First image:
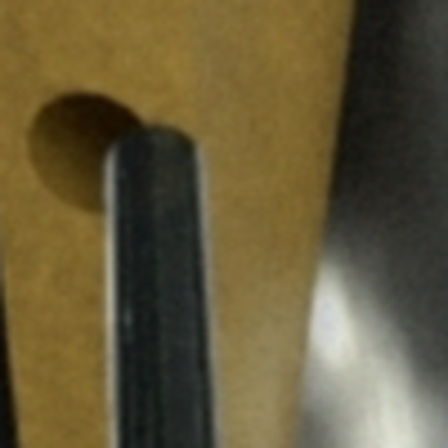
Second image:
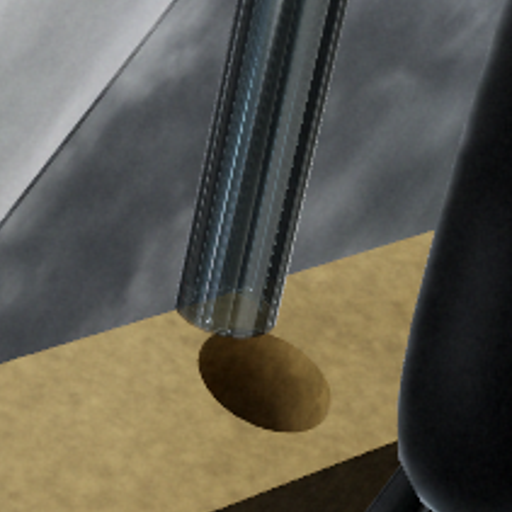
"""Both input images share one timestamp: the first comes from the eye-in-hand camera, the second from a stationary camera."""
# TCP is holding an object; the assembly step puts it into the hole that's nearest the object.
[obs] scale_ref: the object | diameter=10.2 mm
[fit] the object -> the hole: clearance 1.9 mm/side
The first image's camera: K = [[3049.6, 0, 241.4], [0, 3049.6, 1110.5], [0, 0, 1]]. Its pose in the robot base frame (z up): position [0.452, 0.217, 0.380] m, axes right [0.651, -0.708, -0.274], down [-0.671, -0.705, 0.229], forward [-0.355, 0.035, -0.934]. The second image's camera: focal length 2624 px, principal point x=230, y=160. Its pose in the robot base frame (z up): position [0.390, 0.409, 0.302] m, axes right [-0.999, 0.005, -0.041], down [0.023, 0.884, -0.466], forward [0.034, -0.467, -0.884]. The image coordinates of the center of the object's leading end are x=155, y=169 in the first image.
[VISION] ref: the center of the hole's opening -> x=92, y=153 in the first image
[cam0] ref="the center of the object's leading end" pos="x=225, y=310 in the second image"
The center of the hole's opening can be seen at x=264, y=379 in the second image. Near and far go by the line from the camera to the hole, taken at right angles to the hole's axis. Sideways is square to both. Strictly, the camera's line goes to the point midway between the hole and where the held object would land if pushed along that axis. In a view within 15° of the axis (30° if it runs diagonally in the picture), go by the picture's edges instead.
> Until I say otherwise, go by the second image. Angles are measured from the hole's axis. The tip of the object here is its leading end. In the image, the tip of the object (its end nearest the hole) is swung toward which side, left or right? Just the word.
right

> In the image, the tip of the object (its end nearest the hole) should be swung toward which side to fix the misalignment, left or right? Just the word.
left

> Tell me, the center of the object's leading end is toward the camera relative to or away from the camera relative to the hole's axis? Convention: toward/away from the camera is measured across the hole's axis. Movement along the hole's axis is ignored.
away

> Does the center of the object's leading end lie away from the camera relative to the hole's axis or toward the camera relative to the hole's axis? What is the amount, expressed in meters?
away, 0.0034 m

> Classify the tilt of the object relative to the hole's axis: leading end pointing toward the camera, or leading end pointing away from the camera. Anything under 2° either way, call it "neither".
toward

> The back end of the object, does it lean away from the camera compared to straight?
Yes
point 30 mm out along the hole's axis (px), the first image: x=17, y=315
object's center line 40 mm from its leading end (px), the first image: x=164, y=389
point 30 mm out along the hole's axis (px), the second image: x=386, y=151
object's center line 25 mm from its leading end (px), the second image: x=274, y=83
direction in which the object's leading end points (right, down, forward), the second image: [-0.18, 0.88, 0.45]
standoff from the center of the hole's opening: 0.0026 m
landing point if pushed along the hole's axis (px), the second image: x=215, y=329
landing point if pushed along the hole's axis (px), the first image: x=161, y=155
